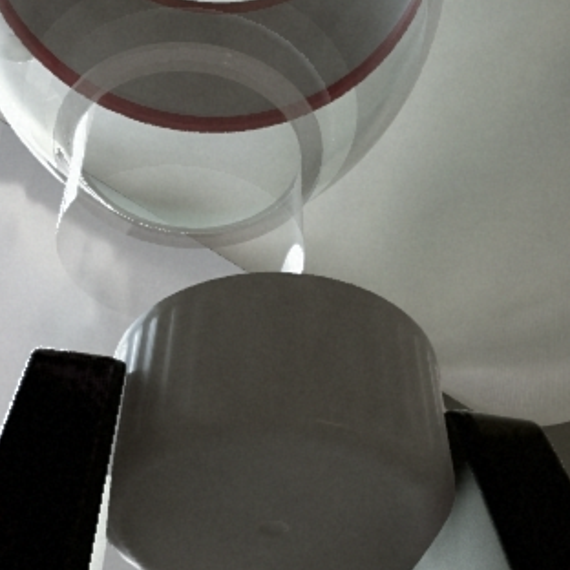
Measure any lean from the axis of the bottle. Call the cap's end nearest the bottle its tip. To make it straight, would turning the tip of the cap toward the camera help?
Yes
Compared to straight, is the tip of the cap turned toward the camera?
No
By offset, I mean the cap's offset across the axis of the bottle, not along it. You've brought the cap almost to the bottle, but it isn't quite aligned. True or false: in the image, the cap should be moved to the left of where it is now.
True
